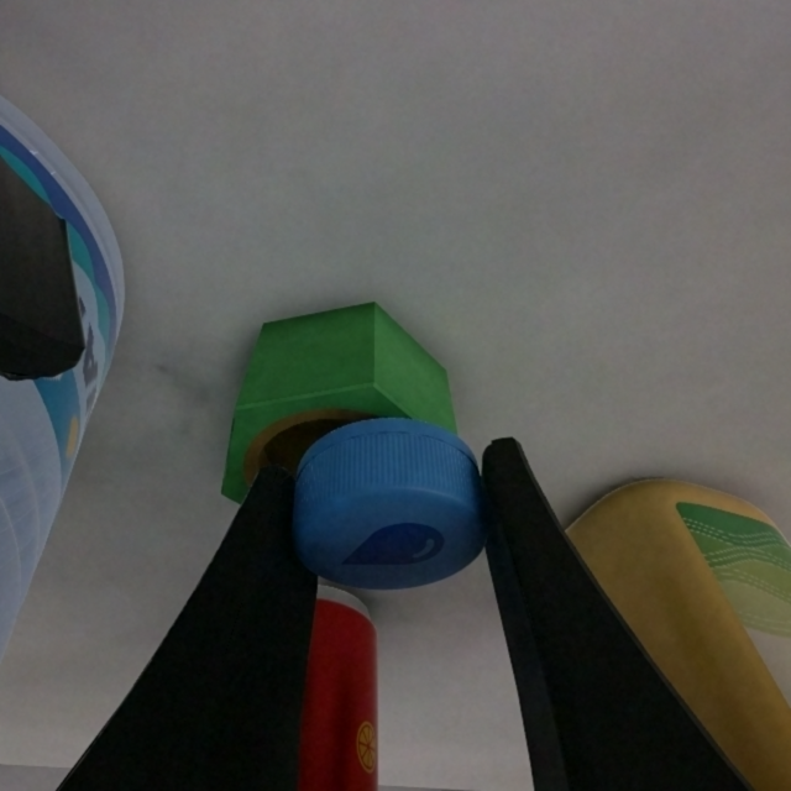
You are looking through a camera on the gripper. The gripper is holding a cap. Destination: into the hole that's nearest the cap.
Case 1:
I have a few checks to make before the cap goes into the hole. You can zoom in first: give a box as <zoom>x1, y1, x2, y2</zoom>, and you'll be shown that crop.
<zoom>150, 160, 620, 630</zoom>
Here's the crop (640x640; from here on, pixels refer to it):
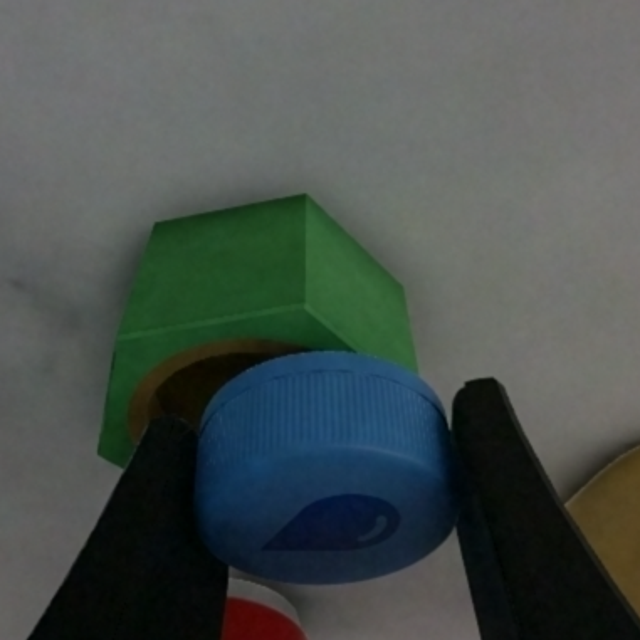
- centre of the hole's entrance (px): [255, 431]
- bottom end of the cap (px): [324, 435]
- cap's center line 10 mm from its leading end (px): [327, 504]
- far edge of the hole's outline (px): [256, 495]
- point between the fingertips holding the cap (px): [328, 444]
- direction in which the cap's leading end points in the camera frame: [-0.05, -0.68, 0.73]
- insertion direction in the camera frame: [-0.03, -0.65, 0.76]
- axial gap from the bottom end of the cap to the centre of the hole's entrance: 9.1 mm
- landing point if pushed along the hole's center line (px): [323, 385]
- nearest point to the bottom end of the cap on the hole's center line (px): [251, 482]

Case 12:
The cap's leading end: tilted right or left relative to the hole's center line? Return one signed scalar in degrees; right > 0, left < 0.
-1

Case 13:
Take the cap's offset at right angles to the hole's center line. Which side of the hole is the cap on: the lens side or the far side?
the lens side

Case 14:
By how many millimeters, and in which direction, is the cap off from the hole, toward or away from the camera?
10.3 mm toward the camera

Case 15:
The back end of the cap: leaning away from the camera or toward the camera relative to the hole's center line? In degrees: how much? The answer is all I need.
away, 3°

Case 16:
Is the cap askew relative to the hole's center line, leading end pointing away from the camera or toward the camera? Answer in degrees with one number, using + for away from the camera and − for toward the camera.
-3
